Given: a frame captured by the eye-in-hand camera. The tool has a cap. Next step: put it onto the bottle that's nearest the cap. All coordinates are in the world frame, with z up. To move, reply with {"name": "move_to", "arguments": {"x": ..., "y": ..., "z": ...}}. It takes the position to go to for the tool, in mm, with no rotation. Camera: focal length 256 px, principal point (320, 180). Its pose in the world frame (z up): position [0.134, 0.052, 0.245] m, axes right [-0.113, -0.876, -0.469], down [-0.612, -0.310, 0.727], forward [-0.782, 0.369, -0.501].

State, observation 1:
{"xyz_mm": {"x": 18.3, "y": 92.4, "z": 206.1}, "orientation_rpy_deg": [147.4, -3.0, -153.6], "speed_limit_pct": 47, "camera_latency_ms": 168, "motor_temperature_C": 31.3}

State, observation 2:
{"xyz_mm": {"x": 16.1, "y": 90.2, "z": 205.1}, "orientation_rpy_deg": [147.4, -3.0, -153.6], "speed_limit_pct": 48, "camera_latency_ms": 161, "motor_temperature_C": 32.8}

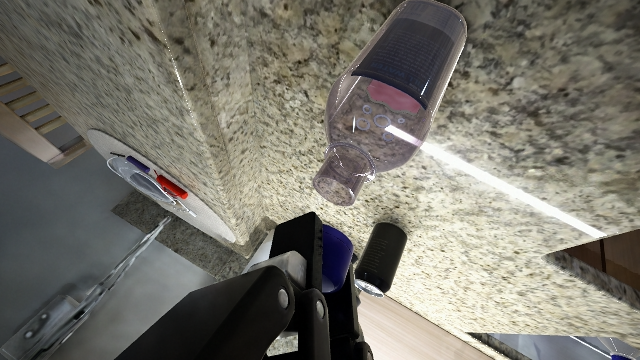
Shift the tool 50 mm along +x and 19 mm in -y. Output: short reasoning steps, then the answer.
Now at {"x": 16.1, "y": 90.2, "z": 205.1}
Move by {"x": 50.0, "y": -19.0, "z": 0.0}
x: 16.1 + 50.0 = 66.1
y: 90.2 - 19.0 = 71.2
z: 205.1 + 0.0 = 205.1
Final answer: {"name": "move_to", "arguments": {"x": 66.1, "y": 71.2, "z": 205.1}}
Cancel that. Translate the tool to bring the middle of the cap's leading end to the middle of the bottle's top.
{"name": "move_to", "arguments": {"x": 21.8, "y": 97.3, "z": 179.7}}
